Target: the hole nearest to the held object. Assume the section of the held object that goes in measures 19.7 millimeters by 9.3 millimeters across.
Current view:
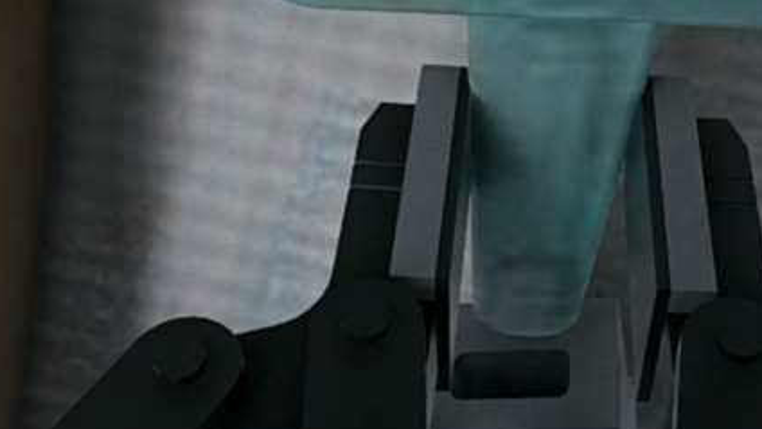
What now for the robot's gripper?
Tilt the held object's tail end 8° to the left and 13° away from the viewer, pivoting on its leading end. Shift the held object 0.0044 m to the left and 0.0026 m toward the viewer. Then slide it straight in.
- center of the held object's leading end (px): (525, 315)
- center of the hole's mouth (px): (510, 374)
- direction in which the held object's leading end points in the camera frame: [-0.04, 0.64, 0.77]
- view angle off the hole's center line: 39°
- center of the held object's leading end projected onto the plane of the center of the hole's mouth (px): (532, 357)
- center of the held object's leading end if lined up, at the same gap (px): (501, 332)
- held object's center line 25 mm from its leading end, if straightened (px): (505, 211)
